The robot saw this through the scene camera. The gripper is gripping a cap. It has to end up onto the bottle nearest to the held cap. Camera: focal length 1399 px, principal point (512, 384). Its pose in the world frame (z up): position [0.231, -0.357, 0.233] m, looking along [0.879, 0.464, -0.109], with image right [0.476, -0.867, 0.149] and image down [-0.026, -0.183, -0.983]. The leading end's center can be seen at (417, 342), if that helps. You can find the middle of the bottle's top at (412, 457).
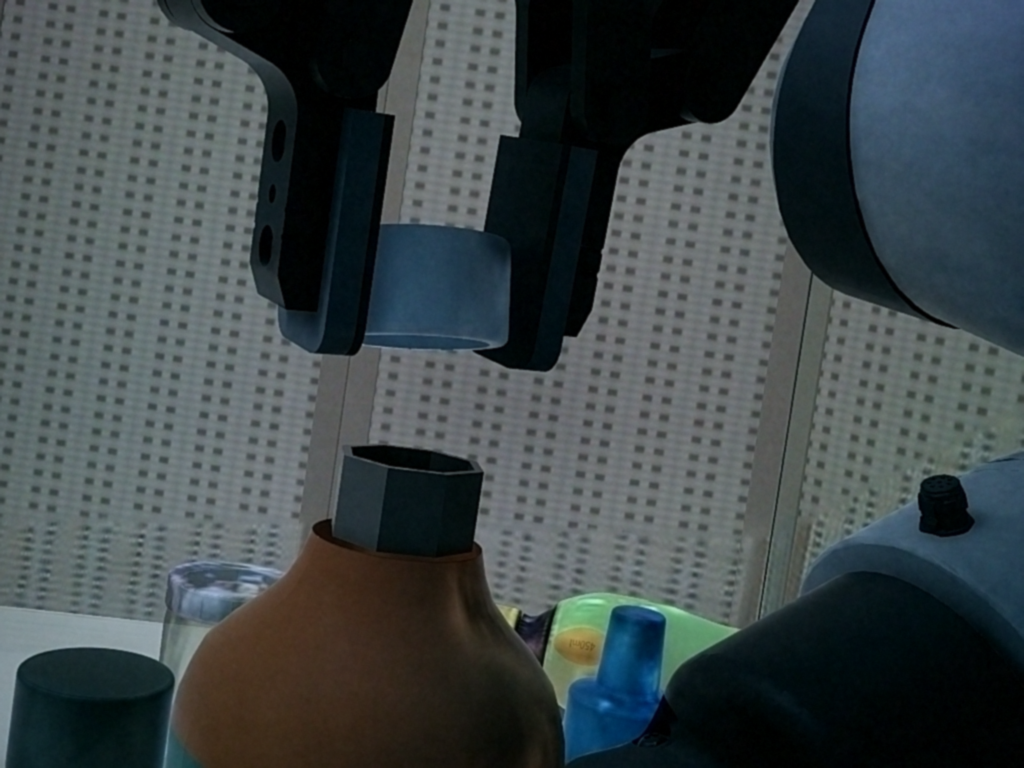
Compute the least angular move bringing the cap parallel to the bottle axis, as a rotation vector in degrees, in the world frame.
[11, -6, 0]
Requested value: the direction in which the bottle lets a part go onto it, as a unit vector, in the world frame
[0.00, 0.00, -1.00]
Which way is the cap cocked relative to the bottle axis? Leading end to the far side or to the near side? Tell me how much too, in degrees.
near side, 11°
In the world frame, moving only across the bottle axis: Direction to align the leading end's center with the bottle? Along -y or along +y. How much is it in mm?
-y, 3.1 mm
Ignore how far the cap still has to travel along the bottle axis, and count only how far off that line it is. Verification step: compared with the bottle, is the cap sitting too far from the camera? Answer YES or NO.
YES
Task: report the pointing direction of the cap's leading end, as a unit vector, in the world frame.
[-0.10, -0.18, -0.98]
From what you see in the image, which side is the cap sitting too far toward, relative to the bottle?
The left
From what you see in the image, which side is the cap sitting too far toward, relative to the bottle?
The left
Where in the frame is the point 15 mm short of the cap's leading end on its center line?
(421, 251)
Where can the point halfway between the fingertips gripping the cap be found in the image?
(422, 311)
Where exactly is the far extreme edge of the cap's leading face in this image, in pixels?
(418, 350)
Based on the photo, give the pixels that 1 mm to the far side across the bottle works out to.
1.1
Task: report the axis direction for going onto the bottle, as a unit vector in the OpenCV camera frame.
[-0.15, 0.98, 0.11]
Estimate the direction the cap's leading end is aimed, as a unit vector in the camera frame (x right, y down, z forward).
[-0.03, 1.00, -0.07]
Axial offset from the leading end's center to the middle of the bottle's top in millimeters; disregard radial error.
18.6 mm
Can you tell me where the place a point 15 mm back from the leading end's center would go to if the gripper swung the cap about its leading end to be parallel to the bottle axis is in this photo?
(430, 251)
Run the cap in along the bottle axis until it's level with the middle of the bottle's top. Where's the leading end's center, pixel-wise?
(401, 453)
